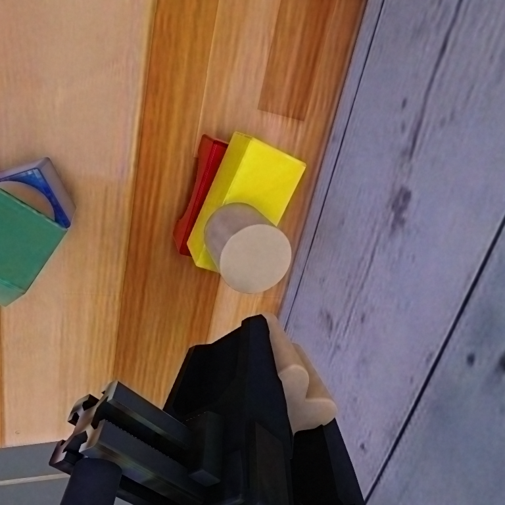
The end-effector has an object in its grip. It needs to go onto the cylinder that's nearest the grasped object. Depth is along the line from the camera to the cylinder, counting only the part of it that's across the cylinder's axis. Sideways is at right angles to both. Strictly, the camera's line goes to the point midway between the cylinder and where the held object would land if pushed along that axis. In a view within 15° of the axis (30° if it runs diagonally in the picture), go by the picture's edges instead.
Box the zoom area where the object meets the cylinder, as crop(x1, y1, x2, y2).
crop(60, 110, 370, 420)
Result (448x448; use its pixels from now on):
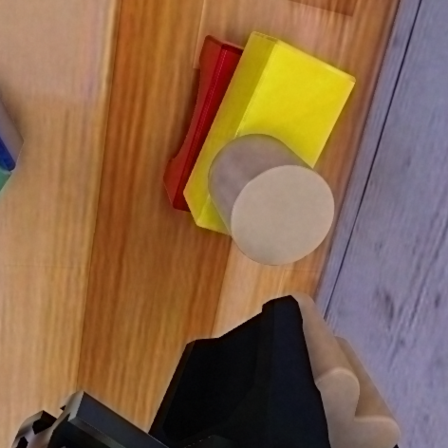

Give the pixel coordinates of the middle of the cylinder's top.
[284, 217]

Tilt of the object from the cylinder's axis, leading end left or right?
right

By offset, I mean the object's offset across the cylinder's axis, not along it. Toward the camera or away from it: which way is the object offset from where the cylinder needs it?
Away

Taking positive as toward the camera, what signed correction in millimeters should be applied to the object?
+14.1 mm

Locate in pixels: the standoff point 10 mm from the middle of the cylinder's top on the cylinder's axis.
[298, 235]

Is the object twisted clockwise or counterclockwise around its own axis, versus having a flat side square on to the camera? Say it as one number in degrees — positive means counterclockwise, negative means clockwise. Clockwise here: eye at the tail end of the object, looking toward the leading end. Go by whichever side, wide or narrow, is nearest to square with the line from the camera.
18

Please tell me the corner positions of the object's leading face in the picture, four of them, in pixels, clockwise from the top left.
[201, 360], [299, 284], [359, 352], [270, 420]

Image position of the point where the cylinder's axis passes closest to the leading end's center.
[325, 270]

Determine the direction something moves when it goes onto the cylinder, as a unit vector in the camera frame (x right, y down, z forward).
[-0.32, -0.39, 0.86]

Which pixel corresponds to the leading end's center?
[284, 356]

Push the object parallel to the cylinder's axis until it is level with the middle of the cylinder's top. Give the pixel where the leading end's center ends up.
[251, 291]

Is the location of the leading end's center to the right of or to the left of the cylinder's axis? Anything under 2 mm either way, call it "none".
left

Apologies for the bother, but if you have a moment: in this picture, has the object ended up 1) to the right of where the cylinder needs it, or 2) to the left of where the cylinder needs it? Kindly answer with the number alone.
2
